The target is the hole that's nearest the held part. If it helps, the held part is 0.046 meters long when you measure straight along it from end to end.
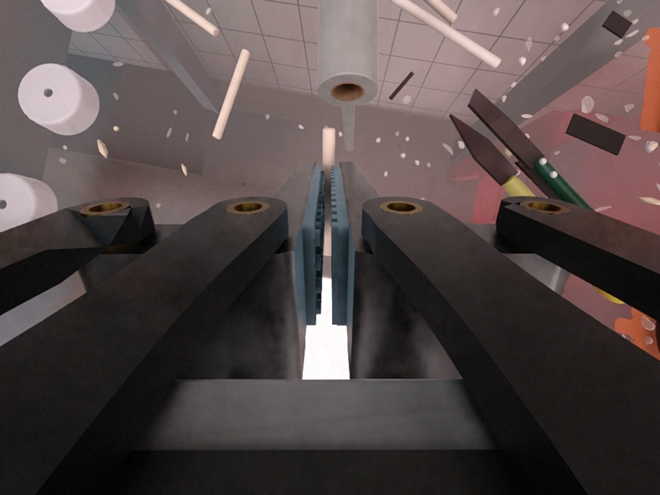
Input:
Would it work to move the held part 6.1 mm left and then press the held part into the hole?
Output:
Not yet. That move goes the wrong way. Tilt the held part's rear end 27 degrees to the near side, pivoting on its leading end. Move the held part 6.1 mm right. Then slide it straight in.
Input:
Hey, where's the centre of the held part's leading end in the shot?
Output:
(328, 128)
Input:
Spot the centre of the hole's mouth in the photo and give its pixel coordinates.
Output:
(347, 92)
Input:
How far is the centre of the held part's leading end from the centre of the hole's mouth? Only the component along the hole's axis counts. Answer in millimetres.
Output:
11.1 mm
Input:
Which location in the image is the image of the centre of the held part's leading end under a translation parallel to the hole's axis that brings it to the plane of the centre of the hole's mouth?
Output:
(329, 95)
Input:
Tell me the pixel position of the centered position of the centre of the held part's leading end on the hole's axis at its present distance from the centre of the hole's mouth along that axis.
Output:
(347, 125)
